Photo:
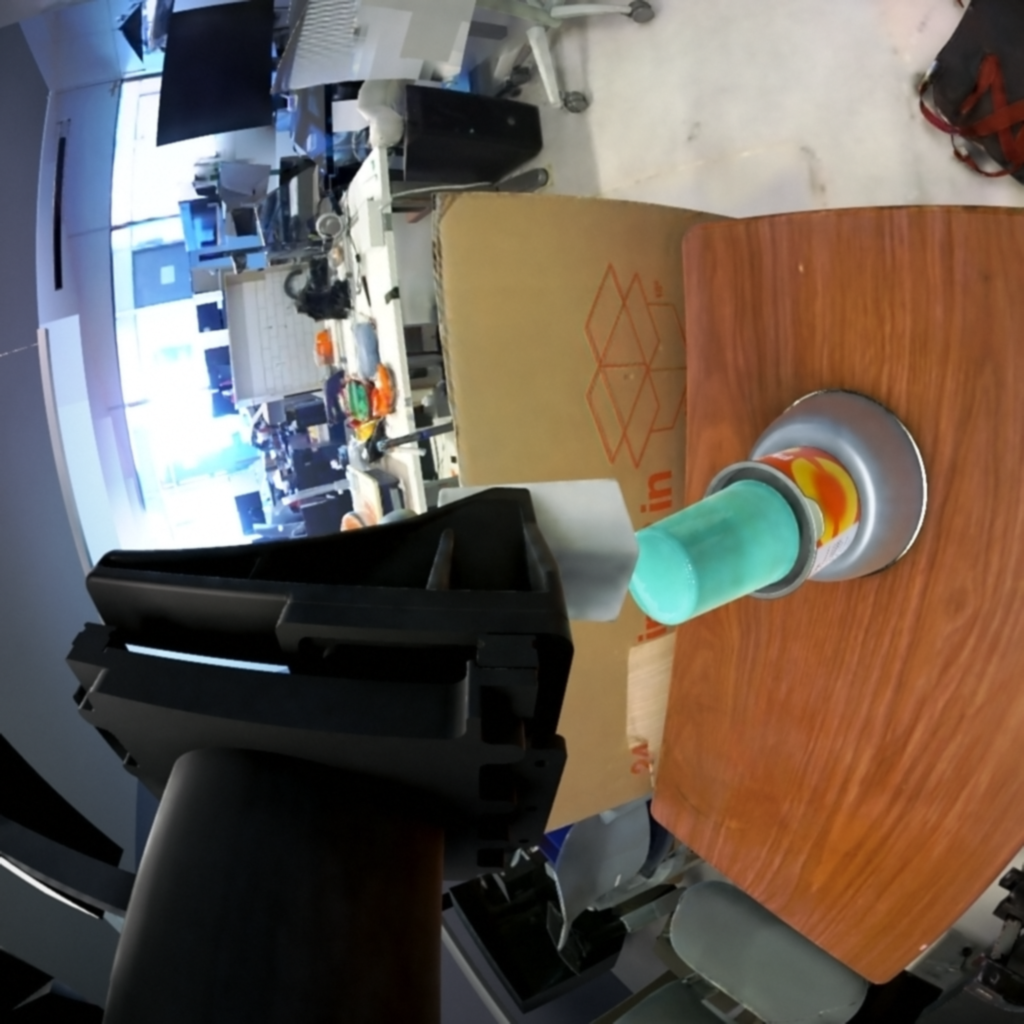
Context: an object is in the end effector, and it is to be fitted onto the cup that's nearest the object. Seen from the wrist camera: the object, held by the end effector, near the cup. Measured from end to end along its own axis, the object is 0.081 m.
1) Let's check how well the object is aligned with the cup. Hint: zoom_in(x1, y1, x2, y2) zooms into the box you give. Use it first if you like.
zoom_in(510, 330, 820, 640)
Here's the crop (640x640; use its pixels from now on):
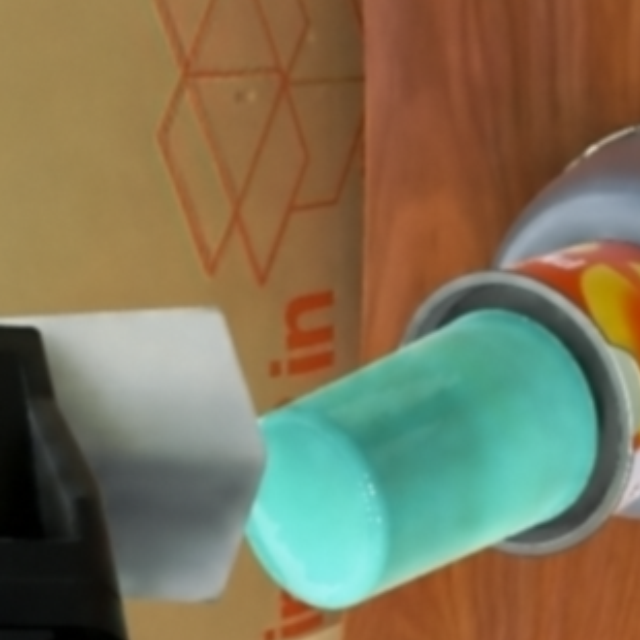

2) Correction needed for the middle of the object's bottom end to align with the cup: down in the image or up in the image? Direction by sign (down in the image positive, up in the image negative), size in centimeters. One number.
1.4

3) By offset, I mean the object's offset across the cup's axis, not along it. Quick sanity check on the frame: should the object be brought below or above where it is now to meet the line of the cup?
Below

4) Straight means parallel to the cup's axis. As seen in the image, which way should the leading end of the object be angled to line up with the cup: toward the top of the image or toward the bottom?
top

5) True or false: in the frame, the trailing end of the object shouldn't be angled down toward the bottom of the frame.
False
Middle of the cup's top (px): (302,512)
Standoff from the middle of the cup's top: 2.2 cm

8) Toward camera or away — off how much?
11 mm toward the camera.
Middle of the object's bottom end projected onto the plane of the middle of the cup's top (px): (312,421)
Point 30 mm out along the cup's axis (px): (176,566)
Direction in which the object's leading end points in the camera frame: [1.00, 0.01, 0.08]
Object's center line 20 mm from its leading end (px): (99,455)
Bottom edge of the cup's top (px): (339,609)
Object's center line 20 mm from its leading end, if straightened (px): (123,490)
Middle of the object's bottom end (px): (221,454)

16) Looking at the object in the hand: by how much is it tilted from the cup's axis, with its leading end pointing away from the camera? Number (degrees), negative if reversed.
-19.8

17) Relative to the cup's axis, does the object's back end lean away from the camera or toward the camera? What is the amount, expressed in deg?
Away, 19.8°
